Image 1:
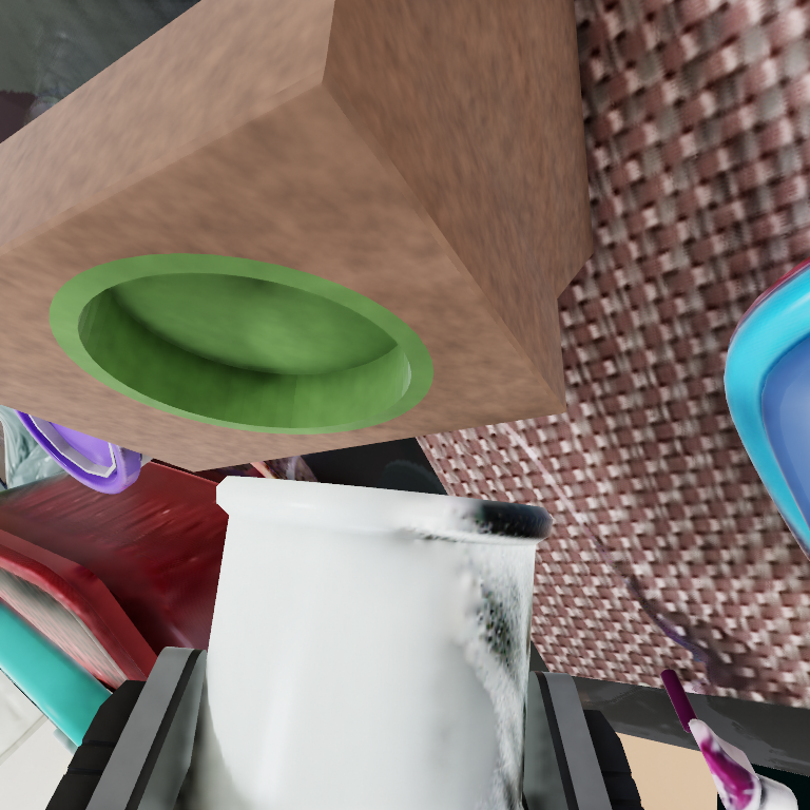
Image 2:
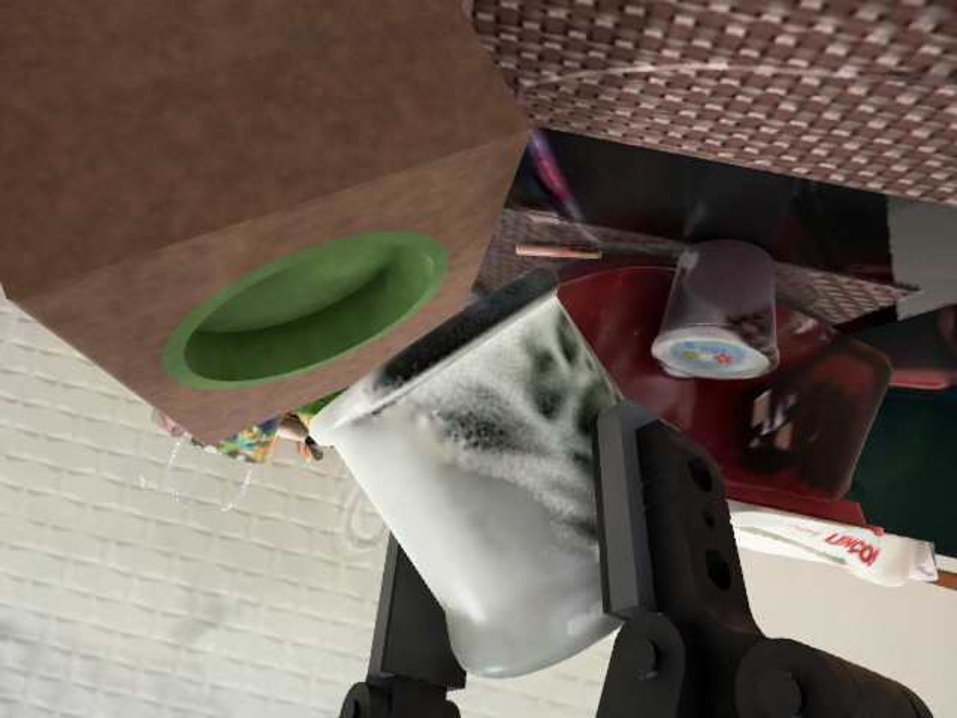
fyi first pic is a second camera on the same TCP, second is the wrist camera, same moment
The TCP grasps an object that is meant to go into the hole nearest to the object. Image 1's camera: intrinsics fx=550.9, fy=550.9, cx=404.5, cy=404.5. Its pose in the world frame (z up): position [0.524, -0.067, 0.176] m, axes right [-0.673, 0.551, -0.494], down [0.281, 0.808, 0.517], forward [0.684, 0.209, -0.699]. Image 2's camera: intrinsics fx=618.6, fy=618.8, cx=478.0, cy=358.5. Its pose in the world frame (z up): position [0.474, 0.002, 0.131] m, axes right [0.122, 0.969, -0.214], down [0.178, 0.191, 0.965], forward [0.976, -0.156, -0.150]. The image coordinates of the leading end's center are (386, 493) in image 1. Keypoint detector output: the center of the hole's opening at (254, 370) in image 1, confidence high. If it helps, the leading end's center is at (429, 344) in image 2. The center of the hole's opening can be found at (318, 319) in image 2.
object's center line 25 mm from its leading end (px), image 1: (373, 623)
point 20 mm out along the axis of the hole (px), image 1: (239, 459)
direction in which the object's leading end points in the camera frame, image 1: [0.10, -0.98, 0.18]
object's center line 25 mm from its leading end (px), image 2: (491, 437)
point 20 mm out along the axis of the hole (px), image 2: (349, 387)
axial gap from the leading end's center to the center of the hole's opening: 24.5 mm
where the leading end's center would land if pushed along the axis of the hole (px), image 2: (384, 253)
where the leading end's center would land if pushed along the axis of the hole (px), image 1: (392, 383)
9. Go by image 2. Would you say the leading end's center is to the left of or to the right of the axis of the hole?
right
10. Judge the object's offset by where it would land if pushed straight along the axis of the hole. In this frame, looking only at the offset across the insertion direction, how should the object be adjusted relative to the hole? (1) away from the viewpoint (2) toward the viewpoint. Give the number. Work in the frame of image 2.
1
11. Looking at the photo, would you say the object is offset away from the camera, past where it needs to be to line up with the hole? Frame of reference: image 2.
No
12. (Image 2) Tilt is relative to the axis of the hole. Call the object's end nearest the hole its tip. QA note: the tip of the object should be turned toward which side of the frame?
Right
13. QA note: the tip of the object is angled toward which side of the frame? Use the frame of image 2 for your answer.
Left
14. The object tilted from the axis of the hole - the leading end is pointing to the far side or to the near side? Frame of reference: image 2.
near side
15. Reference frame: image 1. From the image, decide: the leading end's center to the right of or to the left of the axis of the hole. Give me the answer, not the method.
right
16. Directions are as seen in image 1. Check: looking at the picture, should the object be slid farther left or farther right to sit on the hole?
Farther left
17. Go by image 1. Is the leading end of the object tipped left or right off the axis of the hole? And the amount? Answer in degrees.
1 degree right
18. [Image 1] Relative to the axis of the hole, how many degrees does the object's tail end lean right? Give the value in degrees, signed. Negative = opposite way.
-1
